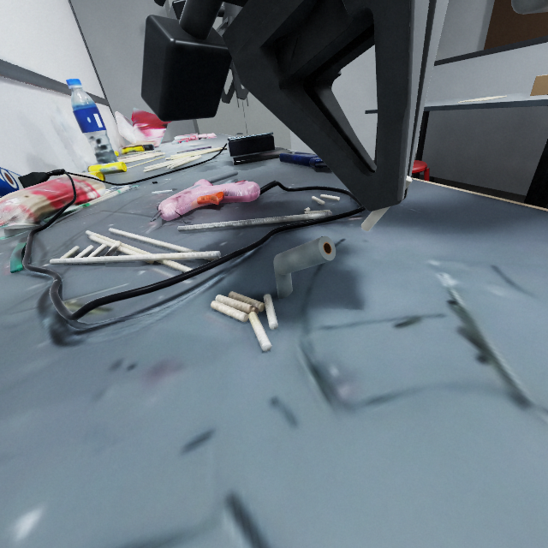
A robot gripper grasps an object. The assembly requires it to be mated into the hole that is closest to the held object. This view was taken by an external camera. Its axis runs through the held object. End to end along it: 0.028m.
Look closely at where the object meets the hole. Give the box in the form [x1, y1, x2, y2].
[300, 180, 410, 290]
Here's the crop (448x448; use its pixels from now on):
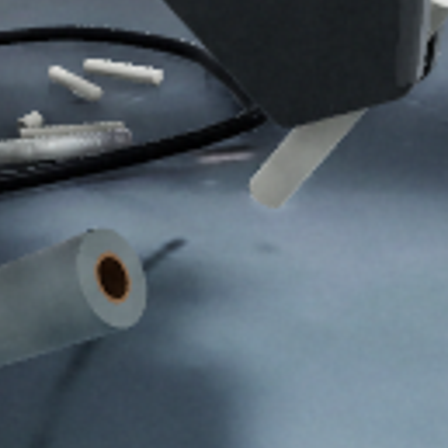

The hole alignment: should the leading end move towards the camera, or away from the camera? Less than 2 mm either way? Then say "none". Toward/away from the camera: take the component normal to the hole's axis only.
none

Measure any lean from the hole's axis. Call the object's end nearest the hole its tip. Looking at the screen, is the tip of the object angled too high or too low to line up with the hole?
Too low

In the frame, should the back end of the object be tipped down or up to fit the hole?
down
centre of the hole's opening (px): (113, 277)
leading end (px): (263, 196)
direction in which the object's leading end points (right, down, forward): [-0.35, 0.58, 0.74]

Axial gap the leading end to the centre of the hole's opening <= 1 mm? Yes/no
no
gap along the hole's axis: 22.7 mm
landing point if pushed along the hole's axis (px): (111, 252)
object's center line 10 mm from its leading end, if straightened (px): (345, 165)
